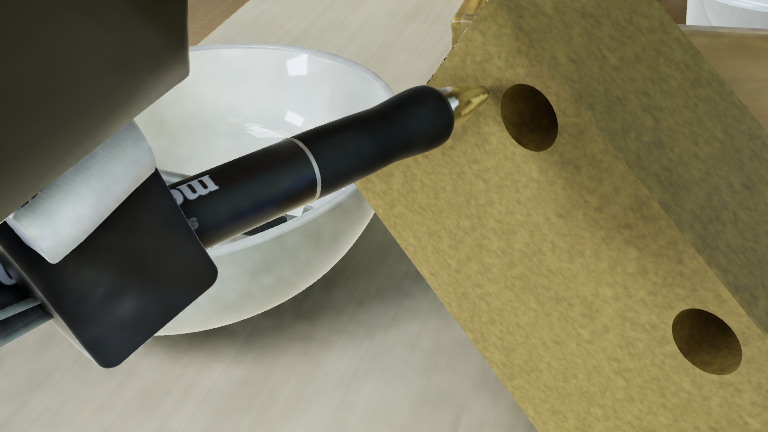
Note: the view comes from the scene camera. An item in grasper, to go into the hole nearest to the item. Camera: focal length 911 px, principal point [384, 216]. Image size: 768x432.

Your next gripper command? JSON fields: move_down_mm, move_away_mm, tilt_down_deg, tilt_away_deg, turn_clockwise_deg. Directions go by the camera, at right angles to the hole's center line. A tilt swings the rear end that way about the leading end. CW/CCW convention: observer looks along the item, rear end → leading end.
{"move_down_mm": 8.5, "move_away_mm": -5.0, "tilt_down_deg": 4, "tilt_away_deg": 2, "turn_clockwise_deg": 0}
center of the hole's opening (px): [528, 118]
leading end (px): [484, 92]
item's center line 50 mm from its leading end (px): [281, 178]
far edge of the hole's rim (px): [506, 129]
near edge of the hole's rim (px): [552, 105]
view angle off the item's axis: 46 degrees
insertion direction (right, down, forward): [0.72, -0.43, 0.54]
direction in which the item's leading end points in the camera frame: [0.73, -0.36, 0.58]
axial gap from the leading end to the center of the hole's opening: 2.1 mm
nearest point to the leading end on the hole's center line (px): [521, 122]
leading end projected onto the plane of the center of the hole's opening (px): [491, 88]
